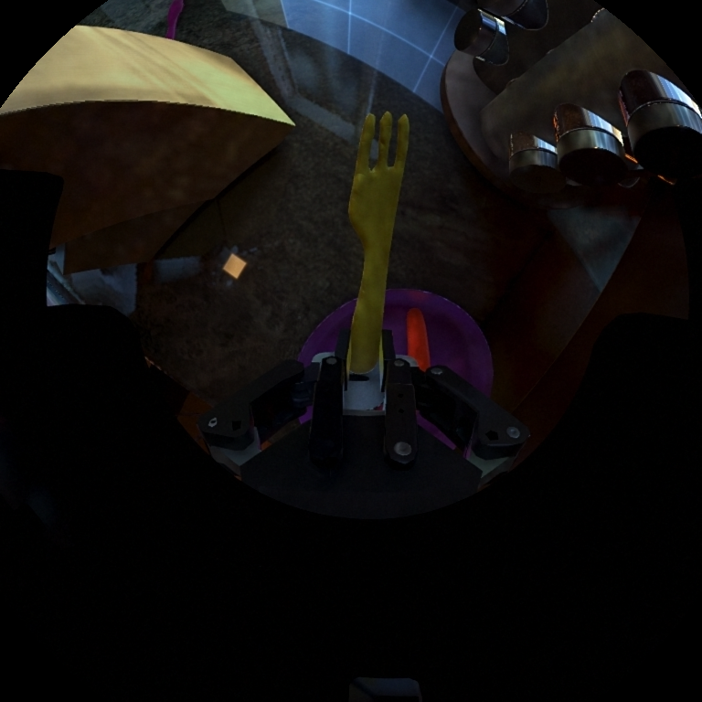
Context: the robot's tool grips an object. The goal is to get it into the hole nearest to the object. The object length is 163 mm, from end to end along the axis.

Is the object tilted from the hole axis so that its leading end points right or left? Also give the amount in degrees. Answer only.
6° right

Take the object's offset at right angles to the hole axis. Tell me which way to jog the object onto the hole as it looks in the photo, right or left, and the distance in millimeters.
Left, 3.7 millimeters

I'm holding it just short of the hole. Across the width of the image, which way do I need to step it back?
To the left.
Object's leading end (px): (360, 373)
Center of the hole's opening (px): (353, 377)
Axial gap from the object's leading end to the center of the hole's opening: 5.9 mm
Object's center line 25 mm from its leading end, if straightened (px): (366, 348)
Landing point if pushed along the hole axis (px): (358, 378)
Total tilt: 6°
